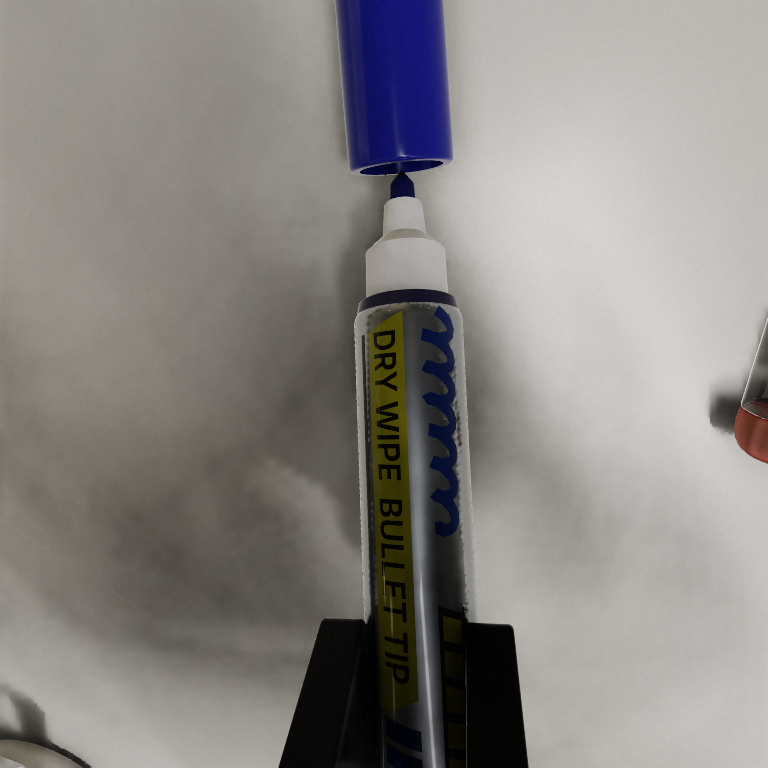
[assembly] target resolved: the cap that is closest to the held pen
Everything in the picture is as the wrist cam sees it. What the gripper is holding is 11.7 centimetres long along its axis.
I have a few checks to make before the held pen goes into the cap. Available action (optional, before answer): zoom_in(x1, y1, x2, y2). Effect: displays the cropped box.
zoom_in(300, 130, 500, 330)
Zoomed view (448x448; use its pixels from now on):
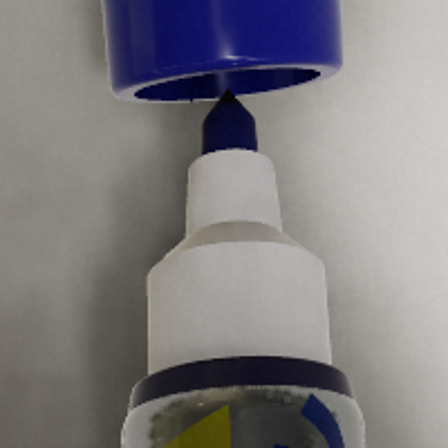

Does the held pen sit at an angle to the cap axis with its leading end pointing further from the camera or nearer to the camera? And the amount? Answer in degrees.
23 degrees further

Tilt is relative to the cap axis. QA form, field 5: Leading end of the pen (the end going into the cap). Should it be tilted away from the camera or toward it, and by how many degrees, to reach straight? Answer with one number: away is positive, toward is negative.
-23°

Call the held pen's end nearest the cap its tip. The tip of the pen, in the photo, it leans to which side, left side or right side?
right

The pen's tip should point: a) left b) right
a

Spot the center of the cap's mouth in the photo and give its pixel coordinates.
(226, 85)

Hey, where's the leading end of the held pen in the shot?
(227, 88)

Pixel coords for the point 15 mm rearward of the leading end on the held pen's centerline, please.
(234, 265)

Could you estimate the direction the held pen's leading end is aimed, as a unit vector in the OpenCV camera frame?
[-0.04, -1.00, 0.07]

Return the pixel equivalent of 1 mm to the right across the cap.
12.2

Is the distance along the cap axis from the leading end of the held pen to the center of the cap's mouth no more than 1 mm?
yes

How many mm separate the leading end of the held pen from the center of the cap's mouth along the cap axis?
0.2 mm

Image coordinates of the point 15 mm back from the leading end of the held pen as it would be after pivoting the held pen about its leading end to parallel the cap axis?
(241, 276)

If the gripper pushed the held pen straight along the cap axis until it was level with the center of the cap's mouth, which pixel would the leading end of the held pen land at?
(227, 85)

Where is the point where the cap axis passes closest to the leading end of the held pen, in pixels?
(226, 88)
